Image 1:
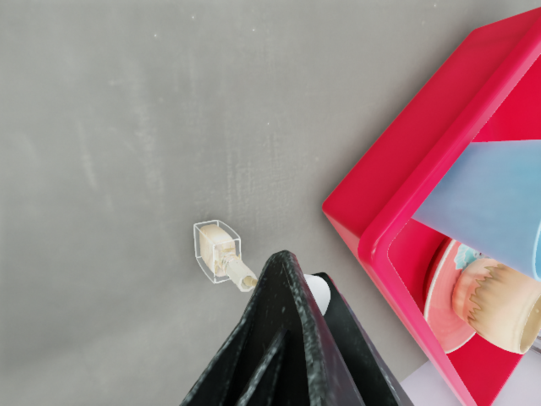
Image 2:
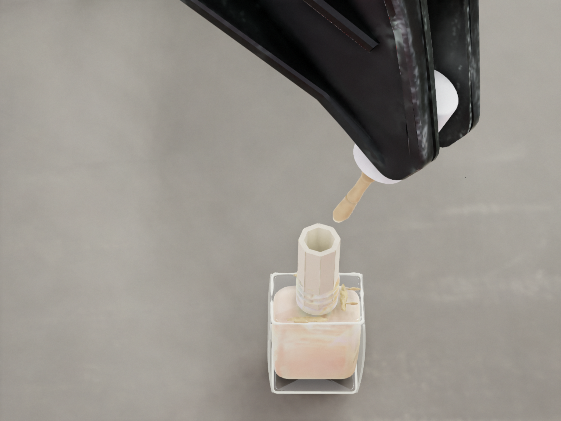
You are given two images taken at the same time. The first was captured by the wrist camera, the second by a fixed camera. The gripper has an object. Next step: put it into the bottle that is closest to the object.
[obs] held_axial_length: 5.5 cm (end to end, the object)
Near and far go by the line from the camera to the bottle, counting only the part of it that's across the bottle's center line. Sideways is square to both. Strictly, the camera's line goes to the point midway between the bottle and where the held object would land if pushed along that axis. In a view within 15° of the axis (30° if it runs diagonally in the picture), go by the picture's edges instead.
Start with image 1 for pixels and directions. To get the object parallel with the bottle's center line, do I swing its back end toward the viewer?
No
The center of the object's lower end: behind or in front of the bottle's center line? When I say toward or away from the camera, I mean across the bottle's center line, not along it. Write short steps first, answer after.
Image 1: leading end at (245, 280), bottle at (247, 282)
Image 2: leading end at (337, 219), bottle at (319, 239)
Let g be the gap along the axis, d the offset away from image 1's camera, and s the offset to the right in image 1
s ≈ -0.3 mm
In image 1 it looks -1.8 mm out along the axis: 0.65 g + 0.76 d = -1.8
In image 2 it looks 5.5 mm out along the axis: 0.62 g - 0.48 d - 0.62 s = 5.5
Solving: g = 4.1 mm, d = -5.8 mm
=> In front
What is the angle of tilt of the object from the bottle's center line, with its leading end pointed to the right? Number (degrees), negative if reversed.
-14
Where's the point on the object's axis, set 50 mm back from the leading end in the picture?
(306, 295)
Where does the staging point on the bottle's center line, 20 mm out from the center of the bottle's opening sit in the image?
(266, 303)
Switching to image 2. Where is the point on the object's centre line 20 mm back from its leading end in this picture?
(368, 176)
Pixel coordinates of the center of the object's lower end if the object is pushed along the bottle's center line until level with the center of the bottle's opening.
(336, 229)
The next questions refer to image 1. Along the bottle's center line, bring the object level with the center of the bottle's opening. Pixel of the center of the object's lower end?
(241, 276)
